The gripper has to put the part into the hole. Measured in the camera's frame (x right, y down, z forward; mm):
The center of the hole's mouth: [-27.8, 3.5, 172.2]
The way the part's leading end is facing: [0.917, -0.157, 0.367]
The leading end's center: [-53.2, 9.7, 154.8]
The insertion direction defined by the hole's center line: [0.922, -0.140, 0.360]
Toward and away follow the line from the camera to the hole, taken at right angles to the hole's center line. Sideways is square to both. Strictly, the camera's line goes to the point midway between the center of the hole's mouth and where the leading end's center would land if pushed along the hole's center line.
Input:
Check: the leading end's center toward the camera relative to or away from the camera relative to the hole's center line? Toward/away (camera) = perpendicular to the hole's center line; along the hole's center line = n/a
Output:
Toward
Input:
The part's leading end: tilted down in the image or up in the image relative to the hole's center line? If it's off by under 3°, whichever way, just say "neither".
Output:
neither
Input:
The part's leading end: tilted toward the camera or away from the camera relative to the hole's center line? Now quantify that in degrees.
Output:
0°
